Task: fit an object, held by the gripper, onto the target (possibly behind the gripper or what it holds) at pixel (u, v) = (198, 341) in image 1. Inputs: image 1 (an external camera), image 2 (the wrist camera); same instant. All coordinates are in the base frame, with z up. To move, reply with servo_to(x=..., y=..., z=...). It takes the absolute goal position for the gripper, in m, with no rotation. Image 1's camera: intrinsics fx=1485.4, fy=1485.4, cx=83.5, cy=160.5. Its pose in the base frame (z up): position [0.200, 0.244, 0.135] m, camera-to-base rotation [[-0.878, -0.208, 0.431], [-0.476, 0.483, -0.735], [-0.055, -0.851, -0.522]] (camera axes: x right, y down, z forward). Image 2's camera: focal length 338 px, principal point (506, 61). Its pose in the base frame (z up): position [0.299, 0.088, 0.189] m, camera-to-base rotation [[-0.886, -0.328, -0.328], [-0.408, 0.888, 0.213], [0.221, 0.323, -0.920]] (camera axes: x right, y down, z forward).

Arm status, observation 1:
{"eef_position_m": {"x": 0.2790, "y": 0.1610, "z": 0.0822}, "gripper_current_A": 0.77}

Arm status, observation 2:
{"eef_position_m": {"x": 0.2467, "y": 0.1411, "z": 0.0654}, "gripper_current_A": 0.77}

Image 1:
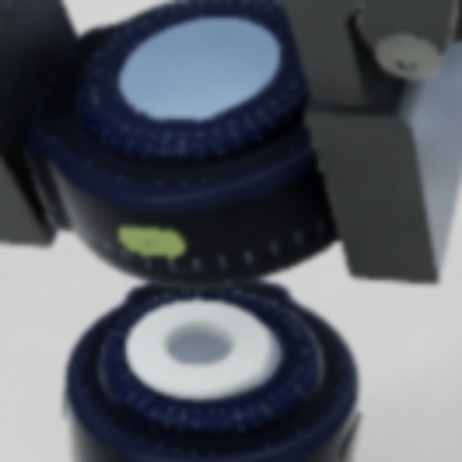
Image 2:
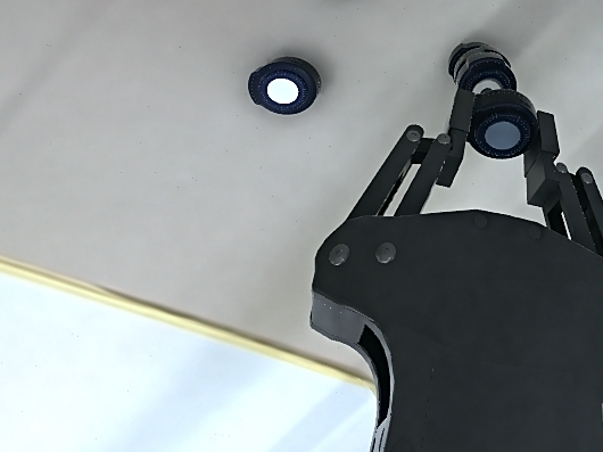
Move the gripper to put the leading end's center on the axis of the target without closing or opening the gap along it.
servo_to(x=0.2490, y=0.1406, z=0.0654)
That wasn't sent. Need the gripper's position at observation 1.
{"x": 0.2790, "y": 0.1610, "z": 0.0822}
